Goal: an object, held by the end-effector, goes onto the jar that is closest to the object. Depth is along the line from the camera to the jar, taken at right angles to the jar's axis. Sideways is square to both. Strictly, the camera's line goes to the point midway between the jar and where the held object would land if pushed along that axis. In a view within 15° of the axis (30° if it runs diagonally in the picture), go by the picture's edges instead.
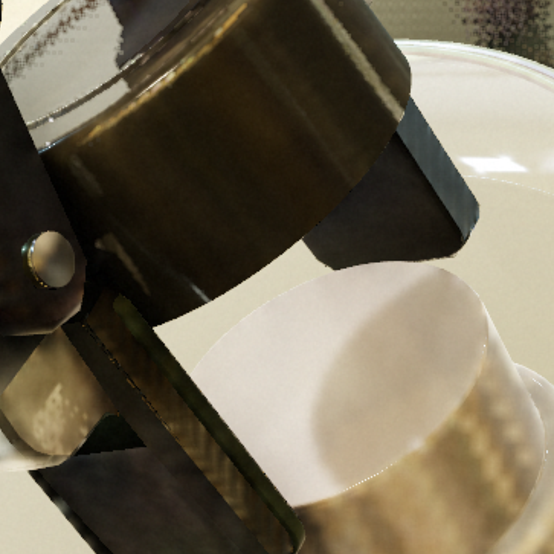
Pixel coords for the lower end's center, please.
[231, 186]

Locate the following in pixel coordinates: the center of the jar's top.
[323, 378]

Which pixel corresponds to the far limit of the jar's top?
[275, 292]

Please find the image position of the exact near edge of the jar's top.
[378, 474]

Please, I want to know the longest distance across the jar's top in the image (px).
352 px

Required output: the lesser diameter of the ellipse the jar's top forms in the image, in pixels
205 px

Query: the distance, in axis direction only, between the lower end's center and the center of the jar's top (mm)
25.2 mm

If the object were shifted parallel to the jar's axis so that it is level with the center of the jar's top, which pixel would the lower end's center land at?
[331, 361]

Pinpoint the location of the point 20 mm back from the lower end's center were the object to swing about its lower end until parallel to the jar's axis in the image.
[140, 27]

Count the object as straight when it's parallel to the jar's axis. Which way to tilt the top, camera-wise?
Toward the camera.

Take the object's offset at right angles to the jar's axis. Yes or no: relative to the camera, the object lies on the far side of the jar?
Yes

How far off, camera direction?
2.0 mm too far from the camera.

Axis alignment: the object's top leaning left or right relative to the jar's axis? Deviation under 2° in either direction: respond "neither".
left

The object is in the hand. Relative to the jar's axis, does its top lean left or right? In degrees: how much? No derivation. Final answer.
left, 8°
